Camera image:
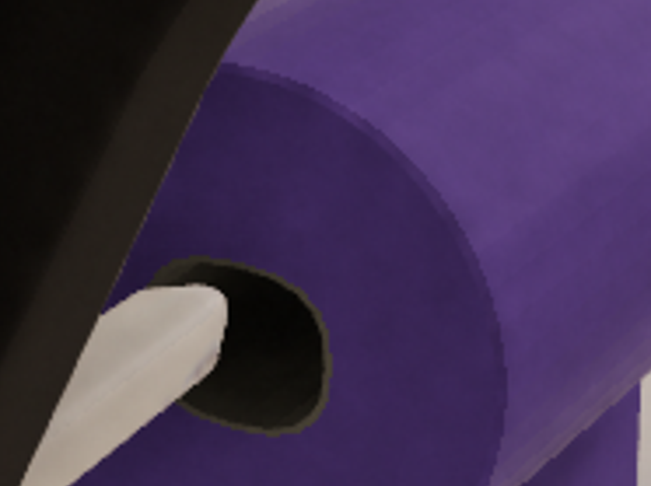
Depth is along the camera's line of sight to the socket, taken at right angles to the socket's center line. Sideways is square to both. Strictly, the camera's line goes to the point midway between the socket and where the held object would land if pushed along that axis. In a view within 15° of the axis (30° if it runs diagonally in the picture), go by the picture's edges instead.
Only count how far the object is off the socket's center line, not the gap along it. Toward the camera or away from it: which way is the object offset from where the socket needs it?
Toward
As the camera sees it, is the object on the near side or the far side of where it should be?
the near side
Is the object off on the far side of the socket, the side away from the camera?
No
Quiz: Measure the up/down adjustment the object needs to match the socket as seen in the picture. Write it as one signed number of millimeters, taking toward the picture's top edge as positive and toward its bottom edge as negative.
-3 mm
